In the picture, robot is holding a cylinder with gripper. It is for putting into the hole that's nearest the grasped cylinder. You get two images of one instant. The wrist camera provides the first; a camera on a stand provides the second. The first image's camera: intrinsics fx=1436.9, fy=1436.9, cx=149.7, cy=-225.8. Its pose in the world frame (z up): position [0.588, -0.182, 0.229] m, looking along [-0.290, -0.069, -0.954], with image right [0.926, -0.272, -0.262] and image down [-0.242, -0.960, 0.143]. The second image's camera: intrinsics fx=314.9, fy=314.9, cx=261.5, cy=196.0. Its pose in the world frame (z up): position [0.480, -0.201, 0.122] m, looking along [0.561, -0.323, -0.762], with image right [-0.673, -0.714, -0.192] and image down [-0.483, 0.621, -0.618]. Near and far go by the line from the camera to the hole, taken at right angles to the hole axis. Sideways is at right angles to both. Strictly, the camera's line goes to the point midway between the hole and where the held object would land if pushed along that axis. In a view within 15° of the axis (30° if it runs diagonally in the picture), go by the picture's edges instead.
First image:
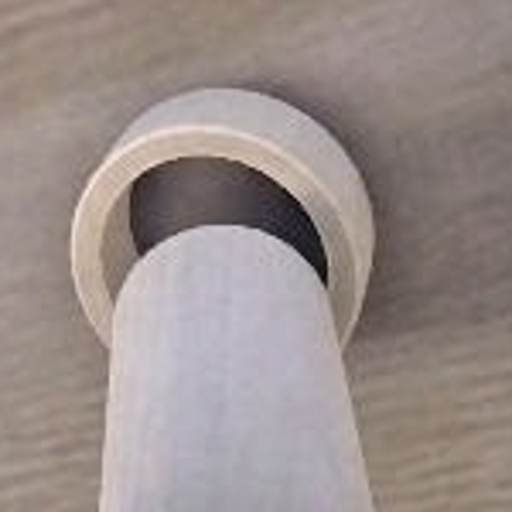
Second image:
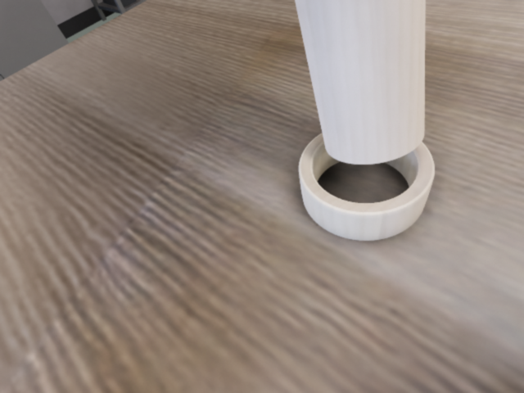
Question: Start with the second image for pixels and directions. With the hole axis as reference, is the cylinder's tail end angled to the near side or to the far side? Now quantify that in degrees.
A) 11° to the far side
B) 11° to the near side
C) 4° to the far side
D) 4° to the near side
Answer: A
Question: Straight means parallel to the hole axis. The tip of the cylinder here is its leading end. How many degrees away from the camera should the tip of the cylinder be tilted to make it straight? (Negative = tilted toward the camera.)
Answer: 11°
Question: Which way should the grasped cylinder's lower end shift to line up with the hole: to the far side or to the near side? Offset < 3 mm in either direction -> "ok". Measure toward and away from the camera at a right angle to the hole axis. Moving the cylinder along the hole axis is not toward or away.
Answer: near side
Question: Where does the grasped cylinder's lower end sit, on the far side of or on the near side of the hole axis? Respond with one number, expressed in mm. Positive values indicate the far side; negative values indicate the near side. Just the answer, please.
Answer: 5.8
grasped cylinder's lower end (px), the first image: (222, 327)
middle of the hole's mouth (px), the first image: (210, 269)
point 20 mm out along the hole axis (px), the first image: (175, 343)
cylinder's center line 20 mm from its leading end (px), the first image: (228, 414)
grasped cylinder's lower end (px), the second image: (372, 137)
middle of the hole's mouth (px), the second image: (363, 161)
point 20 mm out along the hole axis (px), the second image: (366, 111)
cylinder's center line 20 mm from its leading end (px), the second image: (366, 76)
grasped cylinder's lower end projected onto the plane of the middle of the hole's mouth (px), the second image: (370, 149)
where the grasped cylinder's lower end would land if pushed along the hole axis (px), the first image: (231, 308)
